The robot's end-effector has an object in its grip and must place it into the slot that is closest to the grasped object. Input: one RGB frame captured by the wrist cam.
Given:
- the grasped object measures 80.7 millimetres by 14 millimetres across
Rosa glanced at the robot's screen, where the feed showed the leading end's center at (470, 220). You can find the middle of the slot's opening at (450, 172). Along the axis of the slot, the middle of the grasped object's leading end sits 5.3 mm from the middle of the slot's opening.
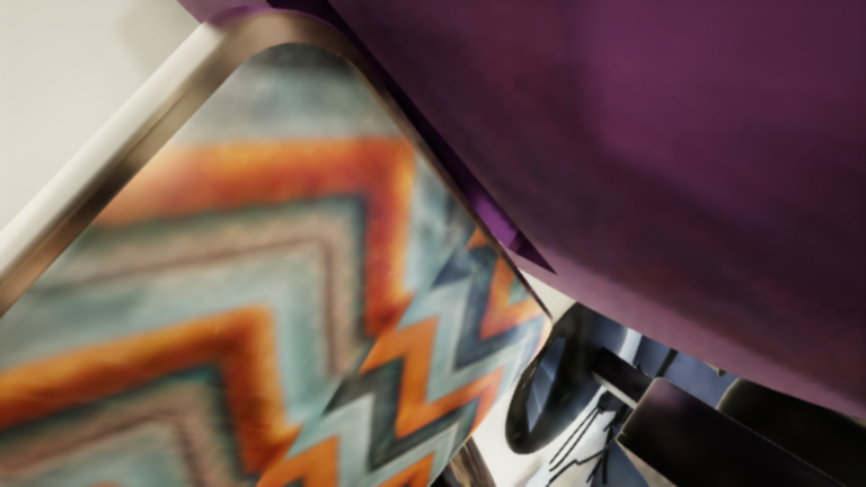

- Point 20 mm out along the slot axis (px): (383, 270)
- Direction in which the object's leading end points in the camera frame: [0.65, -0.76, 0.07]
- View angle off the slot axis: 77 deg
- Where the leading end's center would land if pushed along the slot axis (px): (489, 193)
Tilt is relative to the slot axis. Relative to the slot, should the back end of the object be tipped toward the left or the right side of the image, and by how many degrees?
Toward the right side, 6 degrees
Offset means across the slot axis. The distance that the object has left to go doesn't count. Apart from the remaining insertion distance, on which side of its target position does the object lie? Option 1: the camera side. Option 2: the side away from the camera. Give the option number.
1
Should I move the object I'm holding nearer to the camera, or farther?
I should move it farther.
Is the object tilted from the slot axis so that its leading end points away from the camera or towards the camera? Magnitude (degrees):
Away, 1 deg
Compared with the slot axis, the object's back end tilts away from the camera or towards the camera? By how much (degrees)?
Towards, 1 deg
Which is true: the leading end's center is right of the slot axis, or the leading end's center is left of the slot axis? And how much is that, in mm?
Right, 7.3 mm
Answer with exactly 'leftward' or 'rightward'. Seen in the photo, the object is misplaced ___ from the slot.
rightward
